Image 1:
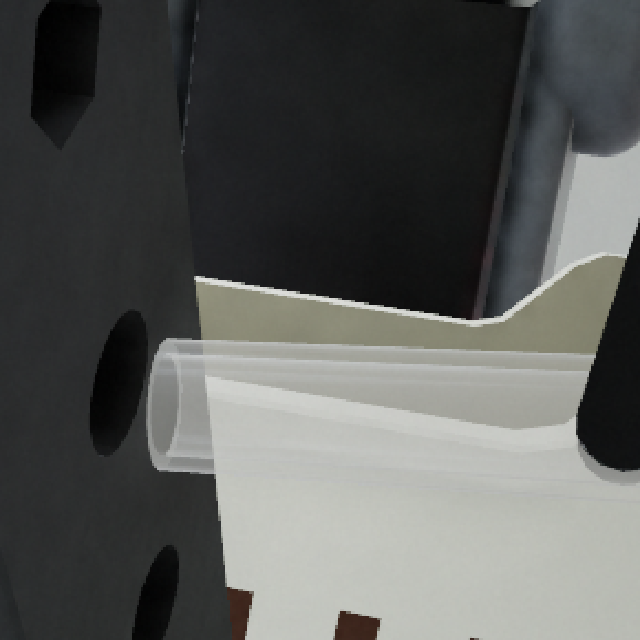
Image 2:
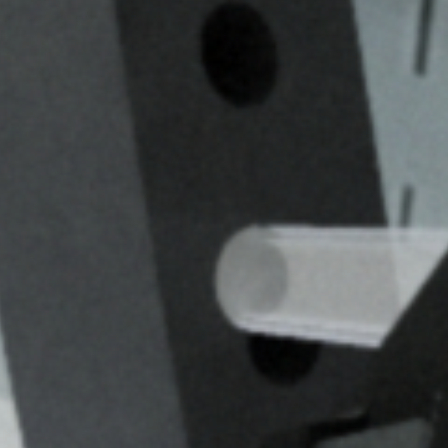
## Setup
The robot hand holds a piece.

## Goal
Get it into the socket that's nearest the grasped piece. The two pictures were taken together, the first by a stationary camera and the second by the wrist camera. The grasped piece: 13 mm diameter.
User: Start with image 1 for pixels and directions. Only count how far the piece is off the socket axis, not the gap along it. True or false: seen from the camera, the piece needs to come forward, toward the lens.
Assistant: True
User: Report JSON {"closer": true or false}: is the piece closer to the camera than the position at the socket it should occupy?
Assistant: {"closer": false}
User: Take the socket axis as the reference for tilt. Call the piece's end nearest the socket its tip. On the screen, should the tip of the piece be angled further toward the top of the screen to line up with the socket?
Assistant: Yes
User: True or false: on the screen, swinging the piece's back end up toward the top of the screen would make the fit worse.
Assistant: True
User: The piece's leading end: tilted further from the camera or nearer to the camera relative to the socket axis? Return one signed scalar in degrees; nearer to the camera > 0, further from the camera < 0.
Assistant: 2.0
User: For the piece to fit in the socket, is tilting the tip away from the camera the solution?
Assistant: Yes
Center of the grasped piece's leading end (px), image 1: (165, 405)
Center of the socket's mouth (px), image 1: (119, 383)
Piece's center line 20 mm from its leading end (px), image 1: (373, 416)
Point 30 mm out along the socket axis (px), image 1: (447, 452)
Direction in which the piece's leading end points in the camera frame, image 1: [-0.93, -0.06, 0.37]
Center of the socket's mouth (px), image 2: (285, 332)
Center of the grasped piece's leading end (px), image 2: (257, 278)
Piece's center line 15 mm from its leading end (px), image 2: (339, 284)
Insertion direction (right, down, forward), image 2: [-0.76, 0.06, 0.64]
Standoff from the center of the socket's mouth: 1.8 mm
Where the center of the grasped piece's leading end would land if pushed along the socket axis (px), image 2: (247, 279)
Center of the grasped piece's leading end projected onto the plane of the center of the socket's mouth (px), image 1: (147, 401)
